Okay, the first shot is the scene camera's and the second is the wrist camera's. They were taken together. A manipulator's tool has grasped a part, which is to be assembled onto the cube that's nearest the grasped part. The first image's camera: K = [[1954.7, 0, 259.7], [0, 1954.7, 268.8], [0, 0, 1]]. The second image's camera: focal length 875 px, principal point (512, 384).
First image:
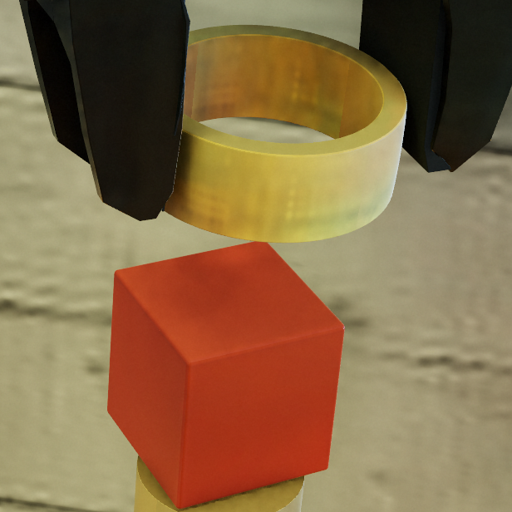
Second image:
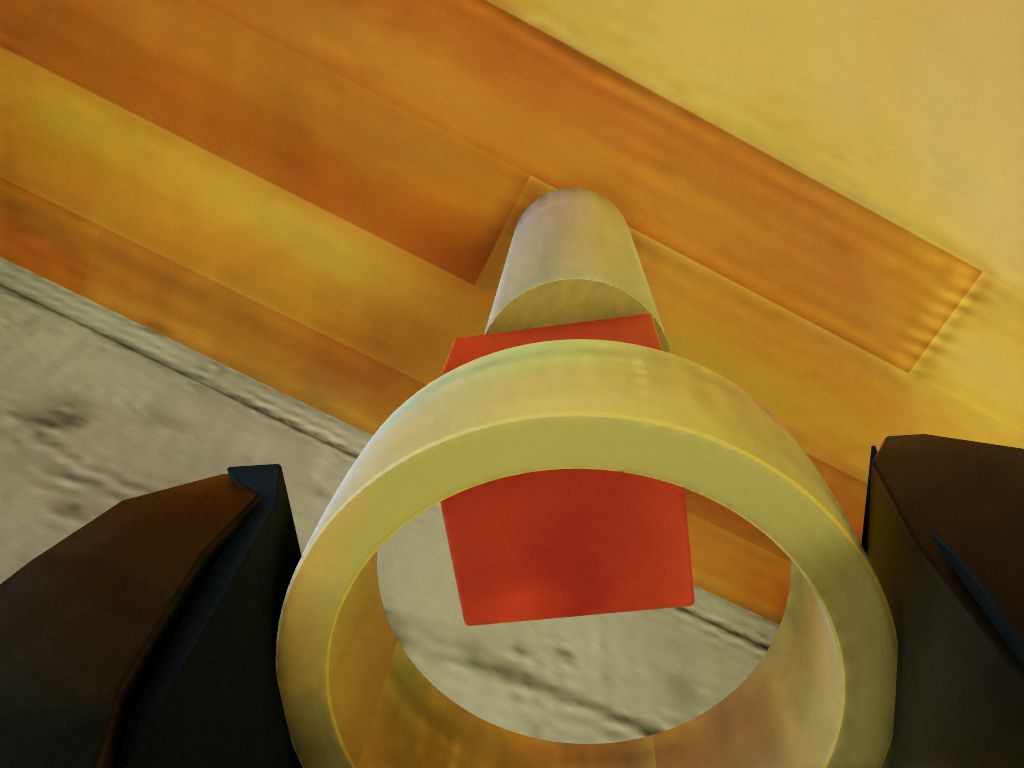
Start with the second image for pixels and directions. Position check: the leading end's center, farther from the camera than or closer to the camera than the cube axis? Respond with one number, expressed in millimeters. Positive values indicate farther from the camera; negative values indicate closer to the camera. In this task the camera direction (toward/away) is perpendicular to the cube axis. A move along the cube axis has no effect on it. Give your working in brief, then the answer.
The second image: leading end at (579, 577), cube at (563, 517)
The first image: leading end at (261, 171), cube at (228, 296)
Let g be the gap along the axis, d the offset away from the second image's camera, and s the offset to the right in the second image
s ≈ 1.5 mm
In the second image it looks 4.8 mm out along the axis: 0.49 g + 0.87 d - 0.01 s = 4.8
In the first image it looks 19.6 mm out along the axis: 0.83 g + 0.51 d - 0.21 s = 19.6
Solving: g = 31.5 mm, d = -12.2 mm
Answer: -12.2

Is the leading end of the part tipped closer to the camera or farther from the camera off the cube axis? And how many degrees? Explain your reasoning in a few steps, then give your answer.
If it were straight, the part would be seen about 33° from end-on
It's seen about 32° from end-on
Its back end leans 33 - 32 = 1° closer to the camera, so its leading end points farther from the camera
Answer: 1° farther

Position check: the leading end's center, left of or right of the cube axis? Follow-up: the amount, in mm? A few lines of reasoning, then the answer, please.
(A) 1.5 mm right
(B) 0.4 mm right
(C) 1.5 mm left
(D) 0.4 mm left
Leading end at (579, 577), cube at (563, 517)
Gap along the axis ≈ 31.3 mm
Pushed straight on, it lands at (576, 424)
Its miss has a component of 13.1 px right
Scale that way ≈ 8.55 px/mm
Offset = 13.1 / 8.55 = 1.5 mm
Answer: A

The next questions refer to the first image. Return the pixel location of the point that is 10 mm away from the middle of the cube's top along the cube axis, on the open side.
(233, 245)

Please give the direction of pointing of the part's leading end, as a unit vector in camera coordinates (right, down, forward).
[-0.11, 0.83, 0.55]

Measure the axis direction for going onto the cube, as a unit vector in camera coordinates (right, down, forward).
[-0.08, 0.84, 0.54]

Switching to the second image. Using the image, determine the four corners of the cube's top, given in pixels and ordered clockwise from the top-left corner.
(421, 419), (677, 389), (697, 610), (463, 630)

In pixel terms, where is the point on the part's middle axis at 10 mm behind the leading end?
(579, 655)

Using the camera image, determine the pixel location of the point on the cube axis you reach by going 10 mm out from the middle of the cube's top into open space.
(563, 563)

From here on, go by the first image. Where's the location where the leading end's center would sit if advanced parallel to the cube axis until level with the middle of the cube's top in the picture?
(245, 338)
